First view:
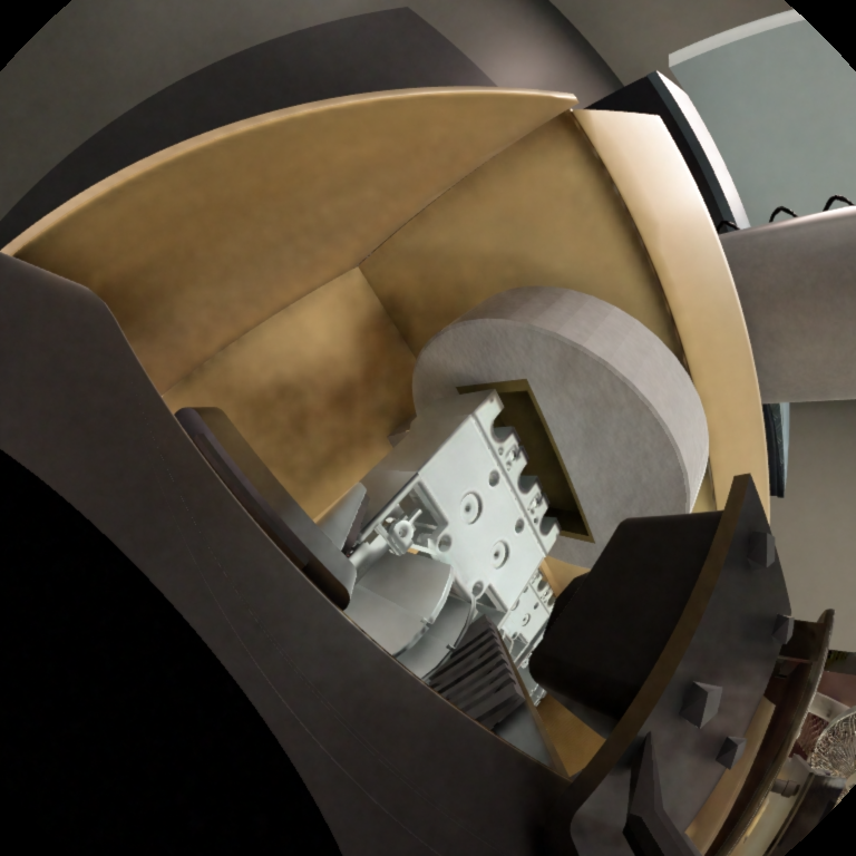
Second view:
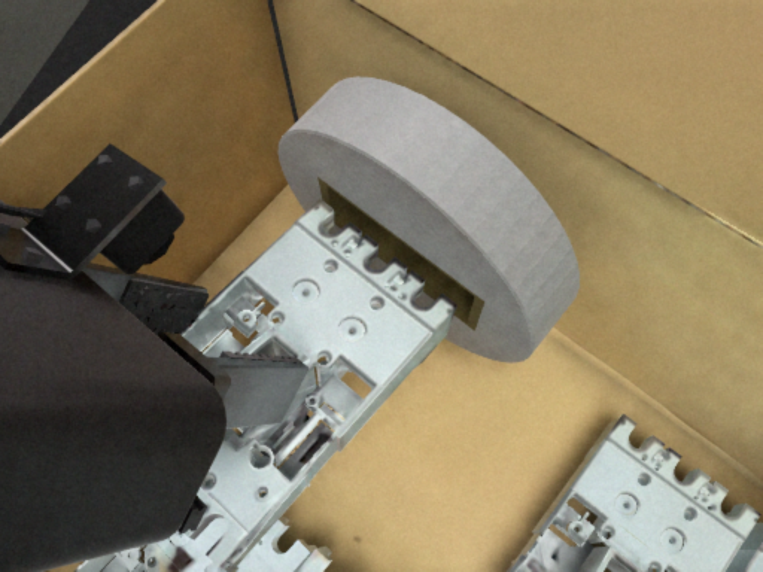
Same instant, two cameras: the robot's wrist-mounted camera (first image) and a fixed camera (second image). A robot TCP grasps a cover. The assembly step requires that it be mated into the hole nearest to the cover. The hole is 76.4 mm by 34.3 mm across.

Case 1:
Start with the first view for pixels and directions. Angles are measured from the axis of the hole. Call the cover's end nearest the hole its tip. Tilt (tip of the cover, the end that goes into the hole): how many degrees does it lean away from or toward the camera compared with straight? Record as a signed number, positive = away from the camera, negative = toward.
5°
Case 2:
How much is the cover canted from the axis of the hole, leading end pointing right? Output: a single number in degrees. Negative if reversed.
-3
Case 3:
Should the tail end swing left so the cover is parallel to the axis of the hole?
yes
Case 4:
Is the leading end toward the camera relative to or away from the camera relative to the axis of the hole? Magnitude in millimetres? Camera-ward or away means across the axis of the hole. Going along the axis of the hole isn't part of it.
6.3 mm away
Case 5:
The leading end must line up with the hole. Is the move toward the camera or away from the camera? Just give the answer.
toward
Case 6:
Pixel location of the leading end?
[502, 467]
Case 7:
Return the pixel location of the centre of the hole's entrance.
[531, 469]
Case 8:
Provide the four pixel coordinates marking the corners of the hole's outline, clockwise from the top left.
[463, 395], [527, 390], [589, 536], [531, 523]
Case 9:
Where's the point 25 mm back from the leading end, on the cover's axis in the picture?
[471, 507]
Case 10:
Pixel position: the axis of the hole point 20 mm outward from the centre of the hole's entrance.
[504, 502]
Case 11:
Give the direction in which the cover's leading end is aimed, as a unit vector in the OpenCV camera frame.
[0.60, -0.59, 0.54]
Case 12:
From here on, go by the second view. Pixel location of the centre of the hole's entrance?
[398, 255]
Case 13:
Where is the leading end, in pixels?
[384, 267]
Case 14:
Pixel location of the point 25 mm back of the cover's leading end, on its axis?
[346, 307]
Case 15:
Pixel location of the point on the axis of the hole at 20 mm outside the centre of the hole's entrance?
[367, 290]
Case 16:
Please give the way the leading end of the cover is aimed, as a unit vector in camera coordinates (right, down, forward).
[0.65, -0.68, 0.35]
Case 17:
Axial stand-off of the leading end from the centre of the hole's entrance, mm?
4.4 mm
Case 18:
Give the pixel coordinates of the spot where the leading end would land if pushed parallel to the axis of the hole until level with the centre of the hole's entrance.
[391, 260]
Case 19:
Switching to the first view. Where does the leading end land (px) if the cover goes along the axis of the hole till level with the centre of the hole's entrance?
[508, 460]
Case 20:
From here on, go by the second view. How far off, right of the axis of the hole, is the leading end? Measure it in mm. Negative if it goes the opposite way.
-0.9
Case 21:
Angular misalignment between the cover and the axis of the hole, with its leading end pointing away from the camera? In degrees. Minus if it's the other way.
6
